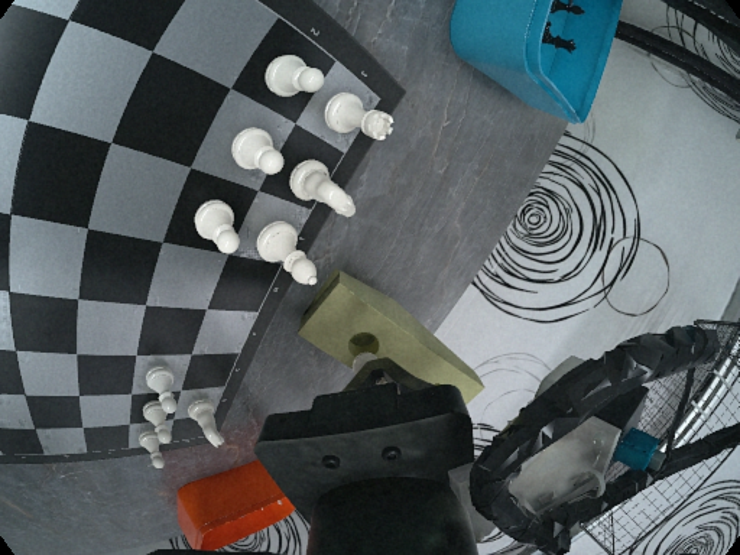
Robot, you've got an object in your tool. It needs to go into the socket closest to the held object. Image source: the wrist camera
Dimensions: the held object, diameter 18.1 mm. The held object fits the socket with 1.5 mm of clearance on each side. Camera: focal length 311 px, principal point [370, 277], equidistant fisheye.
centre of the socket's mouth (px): [363, 346]
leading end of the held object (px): [363, 364]
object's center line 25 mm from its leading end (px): [383, 378]
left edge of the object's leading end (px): [351, 367]
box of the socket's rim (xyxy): [348, 332, 379, 359]
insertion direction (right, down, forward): [-0.08, -0.32, 0.95]
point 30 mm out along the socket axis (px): [366, 371]
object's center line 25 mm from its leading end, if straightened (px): [366, 387]
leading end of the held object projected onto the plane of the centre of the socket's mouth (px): [363, 358]
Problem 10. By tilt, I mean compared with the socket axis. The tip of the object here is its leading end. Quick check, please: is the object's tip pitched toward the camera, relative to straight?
No
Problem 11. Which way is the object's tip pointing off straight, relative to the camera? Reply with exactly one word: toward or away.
away
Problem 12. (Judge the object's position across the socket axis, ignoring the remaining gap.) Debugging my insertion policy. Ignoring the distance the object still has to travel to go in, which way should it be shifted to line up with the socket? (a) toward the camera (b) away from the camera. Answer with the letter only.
a
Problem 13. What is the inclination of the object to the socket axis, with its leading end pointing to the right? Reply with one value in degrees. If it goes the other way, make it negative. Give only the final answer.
-26
